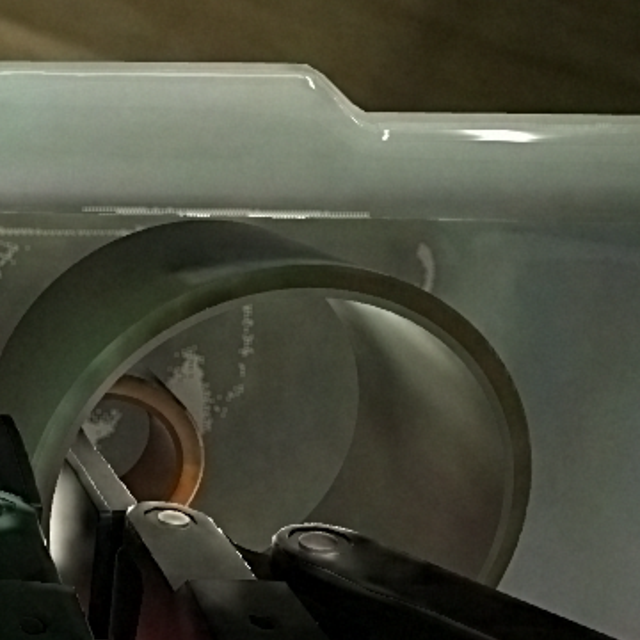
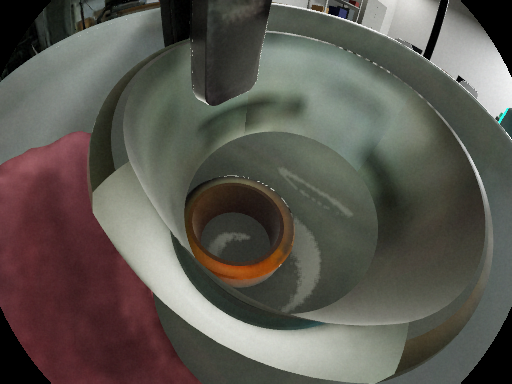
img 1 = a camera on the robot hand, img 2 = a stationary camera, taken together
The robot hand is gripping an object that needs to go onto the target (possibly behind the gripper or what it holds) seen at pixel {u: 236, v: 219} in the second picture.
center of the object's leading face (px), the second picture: (293, 201)
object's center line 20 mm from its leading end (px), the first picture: (216, 459)

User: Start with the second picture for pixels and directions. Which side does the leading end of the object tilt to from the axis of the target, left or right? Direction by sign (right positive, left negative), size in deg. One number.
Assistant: -2

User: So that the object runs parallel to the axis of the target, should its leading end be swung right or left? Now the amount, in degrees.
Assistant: right, 2°
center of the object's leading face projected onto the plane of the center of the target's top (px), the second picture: (286, 215)

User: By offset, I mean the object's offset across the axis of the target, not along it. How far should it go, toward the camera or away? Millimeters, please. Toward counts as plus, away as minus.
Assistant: +8 mm

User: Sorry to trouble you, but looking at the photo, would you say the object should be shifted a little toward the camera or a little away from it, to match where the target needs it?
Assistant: toward
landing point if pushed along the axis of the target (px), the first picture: (167, 406)
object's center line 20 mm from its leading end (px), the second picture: (312, 165)
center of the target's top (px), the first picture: (99, 464)
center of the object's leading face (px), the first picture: (181, 421)

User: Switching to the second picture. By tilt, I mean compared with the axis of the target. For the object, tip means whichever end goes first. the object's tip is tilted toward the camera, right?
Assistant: no

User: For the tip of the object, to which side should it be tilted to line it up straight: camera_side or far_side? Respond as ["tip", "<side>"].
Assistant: ["tip", "camera_side"]

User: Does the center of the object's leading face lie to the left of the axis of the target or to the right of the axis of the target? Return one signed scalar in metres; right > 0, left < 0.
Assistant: 0.018
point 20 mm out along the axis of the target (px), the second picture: (237, 187)
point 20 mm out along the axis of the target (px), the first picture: (119, 500)

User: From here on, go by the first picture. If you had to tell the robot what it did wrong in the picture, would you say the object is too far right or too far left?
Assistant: I'd say it's too far right.

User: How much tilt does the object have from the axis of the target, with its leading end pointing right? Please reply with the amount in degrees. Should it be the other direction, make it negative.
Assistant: -3
